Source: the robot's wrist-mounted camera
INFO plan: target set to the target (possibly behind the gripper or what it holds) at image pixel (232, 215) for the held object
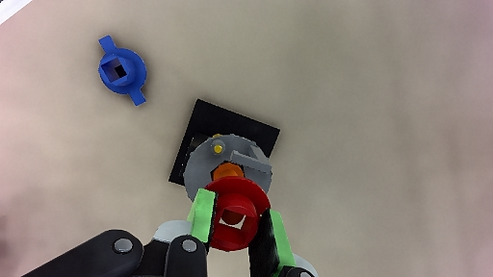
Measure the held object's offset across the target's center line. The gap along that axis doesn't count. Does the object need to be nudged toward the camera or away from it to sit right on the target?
Away from it

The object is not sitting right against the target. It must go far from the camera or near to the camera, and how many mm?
Far from the camera, by 2.1 mm.

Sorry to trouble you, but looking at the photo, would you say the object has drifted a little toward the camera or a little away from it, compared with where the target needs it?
toward
